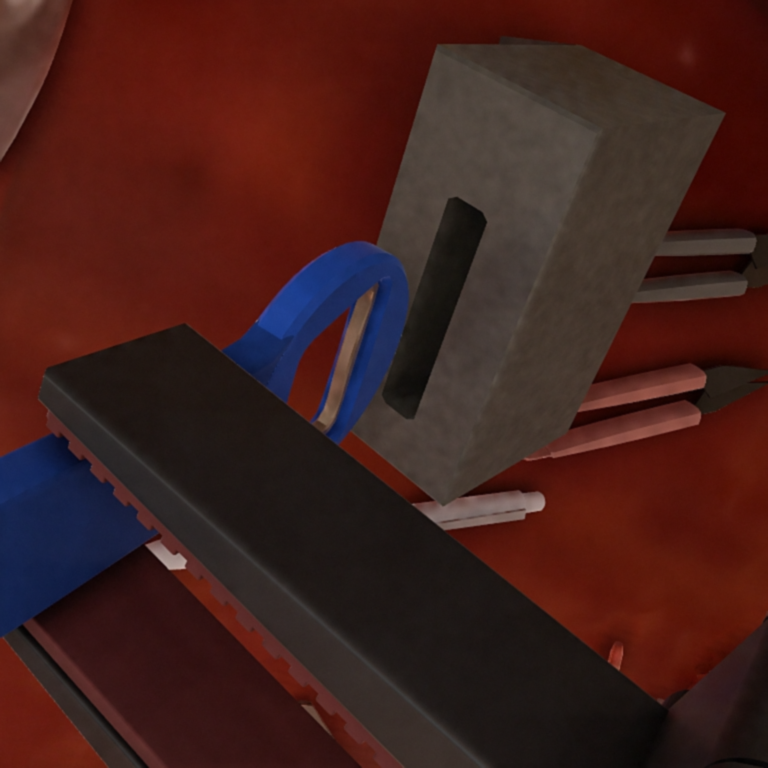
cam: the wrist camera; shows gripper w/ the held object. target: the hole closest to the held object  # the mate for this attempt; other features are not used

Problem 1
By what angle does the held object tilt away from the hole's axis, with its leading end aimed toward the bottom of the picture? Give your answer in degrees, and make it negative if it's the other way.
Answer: -6
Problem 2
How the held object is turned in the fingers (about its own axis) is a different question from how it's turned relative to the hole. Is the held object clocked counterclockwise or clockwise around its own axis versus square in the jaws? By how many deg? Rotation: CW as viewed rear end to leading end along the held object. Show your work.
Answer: Across its leading end, its midline runs from [374, 322] to [402, 339]
Square in the fingers, that would run from [375, 320] to [401, 341]
So it's rolled about 8° counterclockwise
Answer: Counterclockwise, 8 degrees
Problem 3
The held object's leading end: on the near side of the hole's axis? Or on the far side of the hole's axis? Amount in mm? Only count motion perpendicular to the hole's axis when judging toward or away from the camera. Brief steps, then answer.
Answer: Leading end at [388, 330], hole at [430, 315]
Gap along the axis ≈ 13.8 mm
Pushed straight in, it lands at [430, 316]
Its miss has a component of 0.2 px to the near side
Scale that way ≈ 3.6 px/mm
Offset = 0.2 / 3.6 = 0.1 mm
Answer: Near side, 0.1 mm
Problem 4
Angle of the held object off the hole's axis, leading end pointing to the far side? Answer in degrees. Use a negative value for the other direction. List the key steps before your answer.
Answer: Leading end at [388, 330]
50 mm back along its center line: [224, 423]
If it were straight, that would be at [188, 399]
The difference has a component of 22.5 px to the near side
At about 3.6 px/mm, that's 22.5 / 3.6 = 6.2 mm
Its rear end leans asin(6.2 / 50) = 7° that way, so its leading end points to the far side
Answer: +7
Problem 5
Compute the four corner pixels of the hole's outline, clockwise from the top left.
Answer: [450, 192], [489, 216], [412, 423], [380, 398]
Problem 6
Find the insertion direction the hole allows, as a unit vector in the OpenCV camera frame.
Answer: [0.65, -0.26, 0.71]
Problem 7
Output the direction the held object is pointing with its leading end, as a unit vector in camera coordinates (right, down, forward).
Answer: [0.52, -0.34, 0.78]
